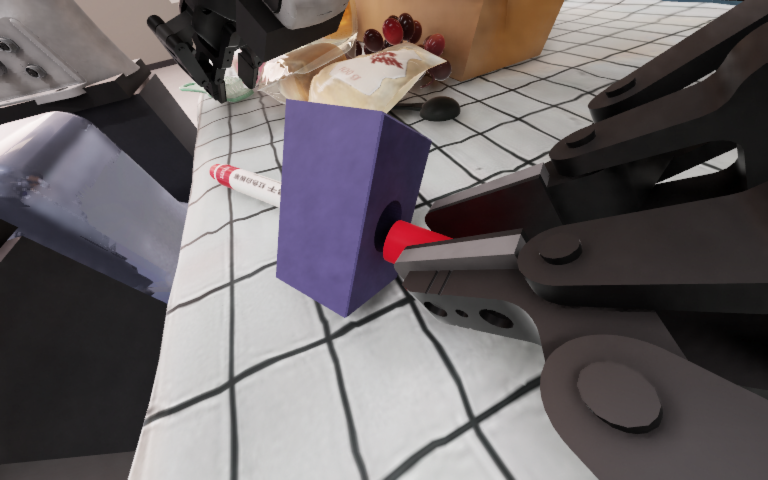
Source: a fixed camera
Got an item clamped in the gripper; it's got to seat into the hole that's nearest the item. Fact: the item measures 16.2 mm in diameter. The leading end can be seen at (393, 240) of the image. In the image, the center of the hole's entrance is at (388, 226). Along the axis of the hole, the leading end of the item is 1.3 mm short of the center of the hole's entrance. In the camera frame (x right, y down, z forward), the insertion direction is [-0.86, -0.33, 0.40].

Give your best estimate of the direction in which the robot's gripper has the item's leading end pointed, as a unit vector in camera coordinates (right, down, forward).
[-0.86, -0.33, 0.39]
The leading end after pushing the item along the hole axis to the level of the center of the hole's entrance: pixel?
(390, 239)
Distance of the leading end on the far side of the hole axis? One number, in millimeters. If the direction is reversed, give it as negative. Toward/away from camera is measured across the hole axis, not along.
5.8
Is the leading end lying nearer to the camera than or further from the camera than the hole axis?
further
